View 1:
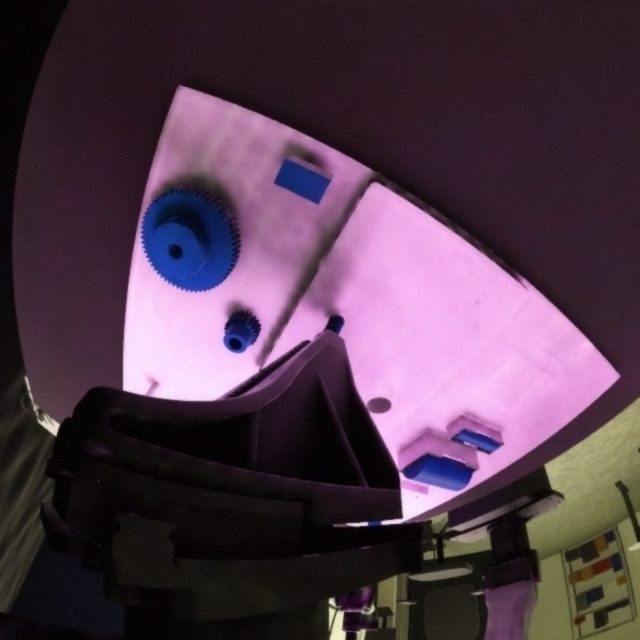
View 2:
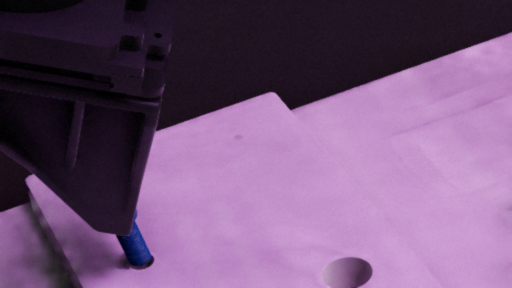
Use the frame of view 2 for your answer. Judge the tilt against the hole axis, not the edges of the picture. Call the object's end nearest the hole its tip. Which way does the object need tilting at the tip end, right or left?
Left
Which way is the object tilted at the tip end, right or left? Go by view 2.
Right
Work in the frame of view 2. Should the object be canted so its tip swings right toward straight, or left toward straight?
Left
